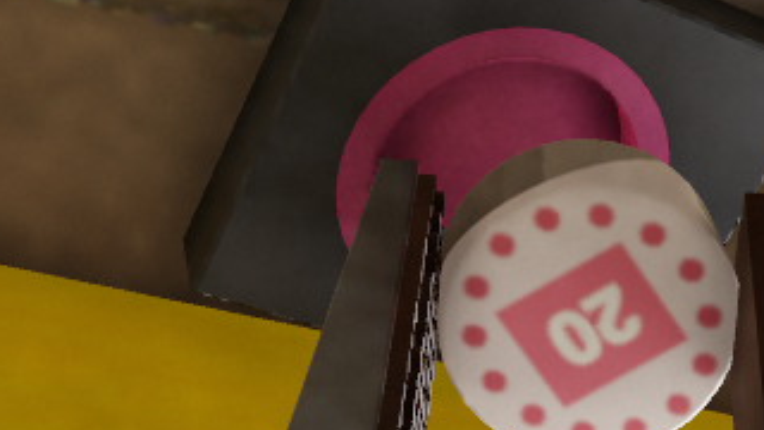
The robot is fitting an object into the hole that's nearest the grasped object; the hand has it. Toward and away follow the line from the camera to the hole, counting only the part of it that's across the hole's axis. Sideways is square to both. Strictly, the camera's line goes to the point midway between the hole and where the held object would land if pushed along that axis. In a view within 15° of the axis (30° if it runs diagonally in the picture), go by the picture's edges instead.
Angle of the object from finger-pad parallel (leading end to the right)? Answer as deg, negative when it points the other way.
-5
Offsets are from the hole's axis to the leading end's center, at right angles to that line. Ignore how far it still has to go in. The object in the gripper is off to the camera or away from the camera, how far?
Away from the camera, 3.7 mm.
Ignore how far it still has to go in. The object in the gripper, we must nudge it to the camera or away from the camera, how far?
To the camera, 3.7 mm.
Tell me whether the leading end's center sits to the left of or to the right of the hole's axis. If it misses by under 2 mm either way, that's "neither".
right
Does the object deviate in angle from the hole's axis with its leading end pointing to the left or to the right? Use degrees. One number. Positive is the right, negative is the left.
6
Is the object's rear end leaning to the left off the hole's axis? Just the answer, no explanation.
yes
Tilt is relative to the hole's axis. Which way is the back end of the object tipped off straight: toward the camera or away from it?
The back end is tipped toward the camera.
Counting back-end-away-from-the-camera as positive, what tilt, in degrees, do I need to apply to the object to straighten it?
13 degrees
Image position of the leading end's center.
(580, 274)
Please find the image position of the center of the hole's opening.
(506, 185)
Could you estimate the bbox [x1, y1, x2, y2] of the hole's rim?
[367, 57, 640, 302]
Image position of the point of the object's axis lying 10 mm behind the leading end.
(587, 306)
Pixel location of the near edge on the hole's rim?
(451, 72)
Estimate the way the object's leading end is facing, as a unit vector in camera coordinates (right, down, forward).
[-0.09, -0.38, 0.92]
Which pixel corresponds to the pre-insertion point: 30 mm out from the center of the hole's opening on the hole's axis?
(563, 306)
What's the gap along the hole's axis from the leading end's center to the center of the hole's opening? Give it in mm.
20.2 mm
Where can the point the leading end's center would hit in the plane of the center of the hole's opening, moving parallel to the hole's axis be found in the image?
(541, 195)
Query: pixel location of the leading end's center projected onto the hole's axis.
(543, 264)
